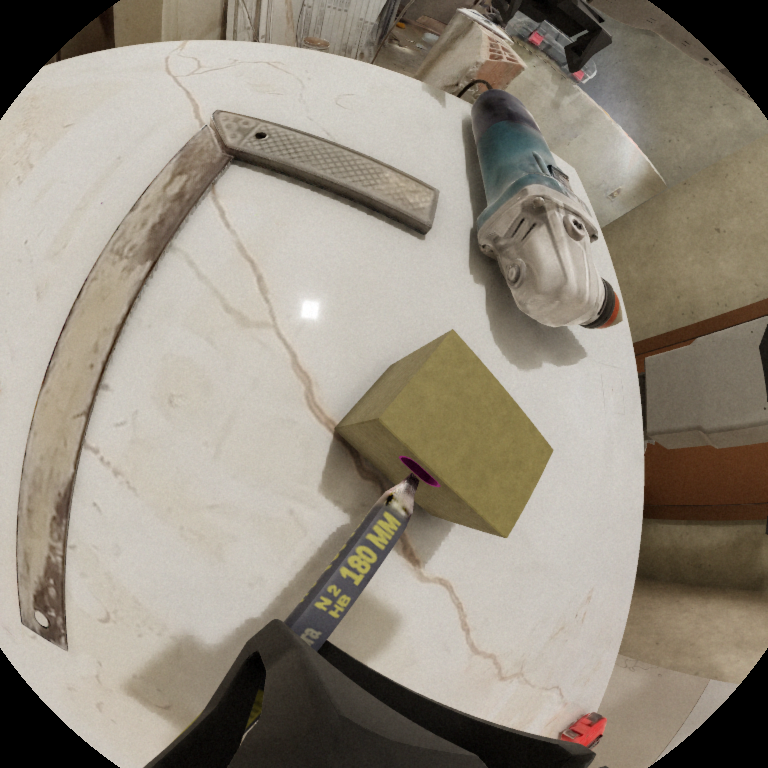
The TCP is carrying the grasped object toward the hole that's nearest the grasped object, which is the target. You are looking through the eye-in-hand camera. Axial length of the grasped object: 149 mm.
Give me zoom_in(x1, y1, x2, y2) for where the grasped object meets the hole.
zoom_in(310, 440, 460, 590)
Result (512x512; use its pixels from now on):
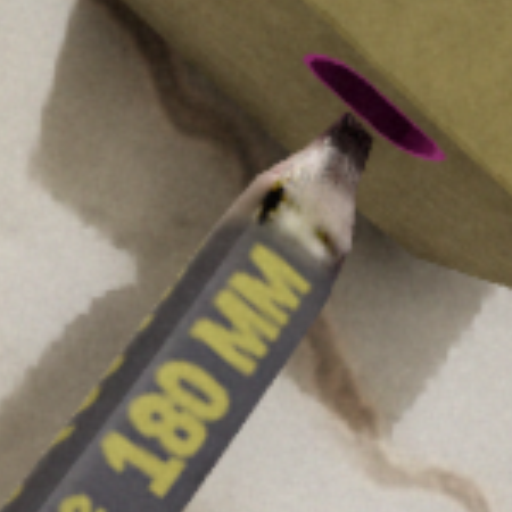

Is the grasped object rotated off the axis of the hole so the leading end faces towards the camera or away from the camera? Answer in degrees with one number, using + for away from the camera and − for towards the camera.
16

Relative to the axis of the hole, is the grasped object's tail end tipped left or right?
Right
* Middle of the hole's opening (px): x=373, y=108
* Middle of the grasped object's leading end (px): x=358, y=126
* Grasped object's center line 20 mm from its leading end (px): x=260, y=273
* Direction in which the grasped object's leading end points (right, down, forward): [0.53, -0.57, 0.63]
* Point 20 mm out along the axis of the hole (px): x=256, y=262
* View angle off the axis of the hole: 75°
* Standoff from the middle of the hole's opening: 1.5 mm
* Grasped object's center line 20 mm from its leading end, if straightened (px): x=244, y=275
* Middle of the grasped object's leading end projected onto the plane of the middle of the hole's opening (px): x=366, y=115
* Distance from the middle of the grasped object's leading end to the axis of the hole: 4.0 mm
